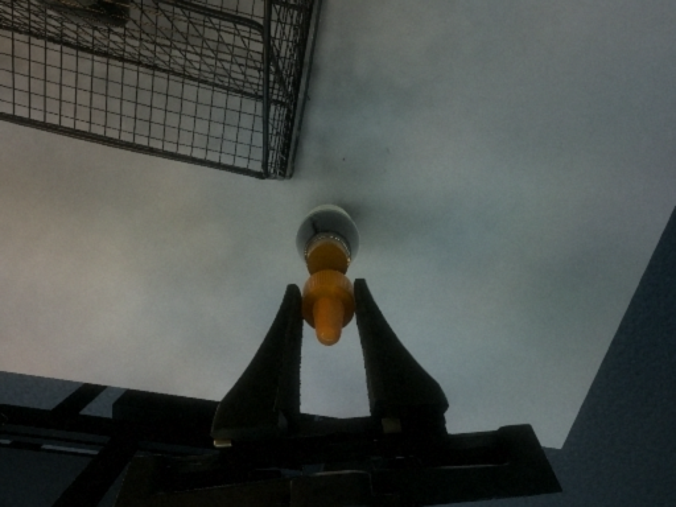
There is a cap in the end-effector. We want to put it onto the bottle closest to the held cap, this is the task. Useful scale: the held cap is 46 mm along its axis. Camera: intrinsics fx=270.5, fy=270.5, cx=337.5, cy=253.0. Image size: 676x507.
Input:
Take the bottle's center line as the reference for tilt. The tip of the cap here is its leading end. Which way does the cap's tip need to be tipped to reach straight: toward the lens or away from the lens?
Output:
Away from the lens, by 5°.

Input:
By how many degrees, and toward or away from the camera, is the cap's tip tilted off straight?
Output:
5 degrees, toward the camera.

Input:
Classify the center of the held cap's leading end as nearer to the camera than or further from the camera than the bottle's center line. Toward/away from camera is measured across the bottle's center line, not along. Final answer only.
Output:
further

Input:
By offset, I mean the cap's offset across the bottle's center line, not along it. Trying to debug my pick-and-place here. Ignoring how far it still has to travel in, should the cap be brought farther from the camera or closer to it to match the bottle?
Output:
Closer

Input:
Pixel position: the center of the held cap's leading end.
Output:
(328, 293)

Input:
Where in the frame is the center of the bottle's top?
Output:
(327, 264)

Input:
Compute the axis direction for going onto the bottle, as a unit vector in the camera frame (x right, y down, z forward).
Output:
[-0.03, -0.24, 0.97]

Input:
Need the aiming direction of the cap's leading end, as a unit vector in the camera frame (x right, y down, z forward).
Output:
[-0.04, -0.32, 0.95]

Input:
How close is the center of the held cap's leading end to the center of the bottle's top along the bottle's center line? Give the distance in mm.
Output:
Unclear from this far: about 0 to 7 mm. A closer look would help.

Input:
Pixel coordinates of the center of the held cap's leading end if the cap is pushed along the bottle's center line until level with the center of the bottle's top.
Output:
(328, 290)

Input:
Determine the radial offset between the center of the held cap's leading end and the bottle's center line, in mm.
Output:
17.0
